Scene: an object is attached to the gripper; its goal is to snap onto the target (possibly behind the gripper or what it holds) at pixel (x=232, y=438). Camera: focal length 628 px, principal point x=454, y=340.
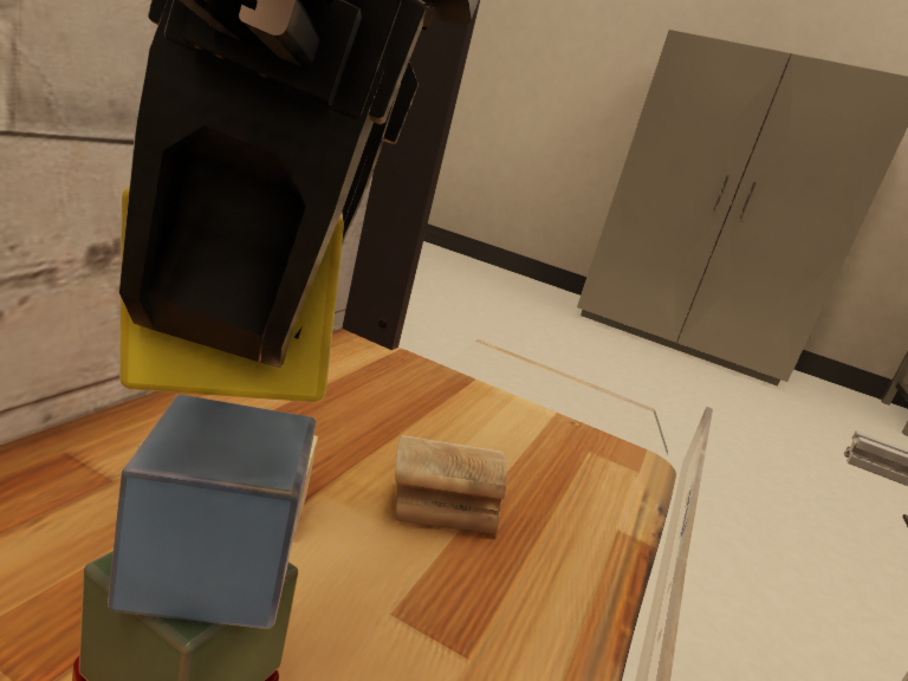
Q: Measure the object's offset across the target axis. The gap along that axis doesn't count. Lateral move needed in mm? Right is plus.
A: 0.8 mm

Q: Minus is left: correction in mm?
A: 0.8 mm

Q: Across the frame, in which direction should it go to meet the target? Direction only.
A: right

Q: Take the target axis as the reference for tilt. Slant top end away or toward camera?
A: toward

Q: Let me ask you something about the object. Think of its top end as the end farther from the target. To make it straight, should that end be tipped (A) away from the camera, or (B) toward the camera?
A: B

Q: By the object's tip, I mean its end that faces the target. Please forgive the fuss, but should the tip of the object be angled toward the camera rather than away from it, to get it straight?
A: No

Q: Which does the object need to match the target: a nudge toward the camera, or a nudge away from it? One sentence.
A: It needs a nudge away from the camera.

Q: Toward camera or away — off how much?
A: 6.0 mm toward the camera.

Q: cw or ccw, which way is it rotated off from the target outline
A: ccw

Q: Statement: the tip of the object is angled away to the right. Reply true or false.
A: true

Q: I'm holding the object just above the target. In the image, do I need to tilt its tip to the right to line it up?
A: No
